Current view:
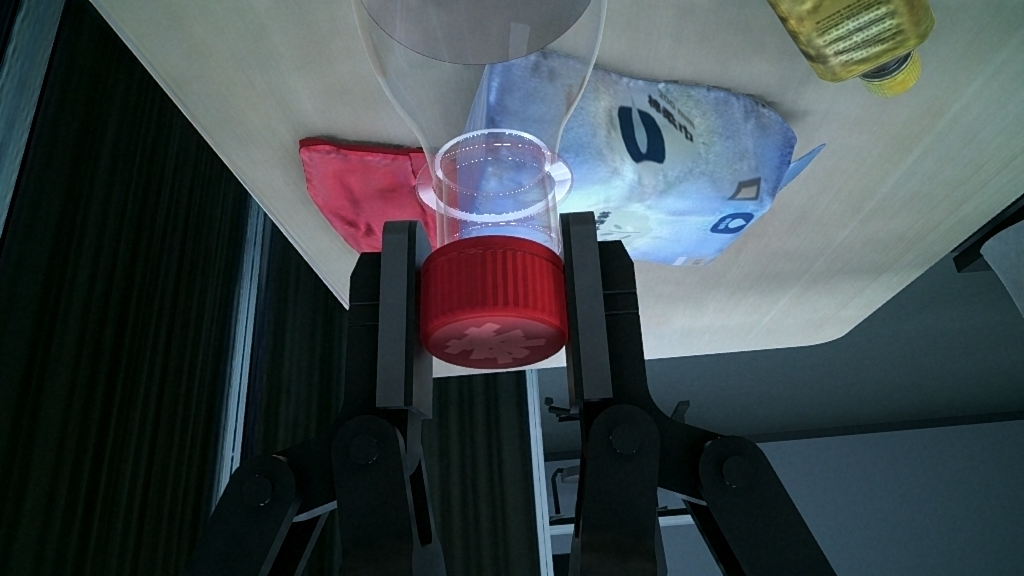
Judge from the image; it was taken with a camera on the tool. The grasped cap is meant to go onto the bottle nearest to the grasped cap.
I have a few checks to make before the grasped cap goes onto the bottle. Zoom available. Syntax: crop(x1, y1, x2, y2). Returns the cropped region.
crop(330, 180, 570, 420)
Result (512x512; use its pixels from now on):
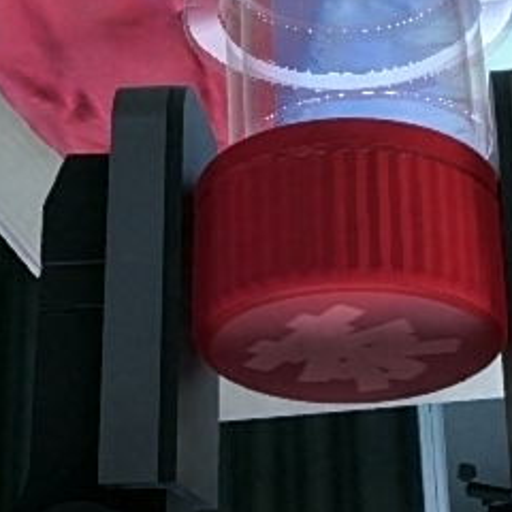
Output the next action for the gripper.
Swing the grasped cap's back end 2.3 deg right and 5.2 deg farther from the camera, pivoting on its leading end. Shift the grasped cap 1.7 mm right and 4.3 mm closer to the camera. Then push it straight on.
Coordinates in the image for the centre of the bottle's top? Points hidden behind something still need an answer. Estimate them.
(362, 155)
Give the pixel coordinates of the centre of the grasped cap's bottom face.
(348, 197)
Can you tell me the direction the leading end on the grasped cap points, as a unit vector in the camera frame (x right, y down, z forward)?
[-0.03, -0.88, 0.47]
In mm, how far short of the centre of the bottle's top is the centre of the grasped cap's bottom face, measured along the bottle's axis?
2.3 mm
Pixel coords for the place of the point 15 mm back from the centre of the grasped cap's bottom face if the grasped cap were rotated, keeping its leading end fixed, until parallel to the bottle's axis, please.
(357, 346)
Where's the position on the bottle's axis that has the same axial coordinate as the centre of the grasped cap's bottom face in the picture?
(364, 178)
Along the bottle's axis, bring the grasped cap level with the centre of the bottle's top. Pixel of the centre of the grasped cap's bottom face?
(346, 176)
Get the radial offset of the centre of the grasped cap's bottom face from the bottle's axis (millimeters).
4.6 mm
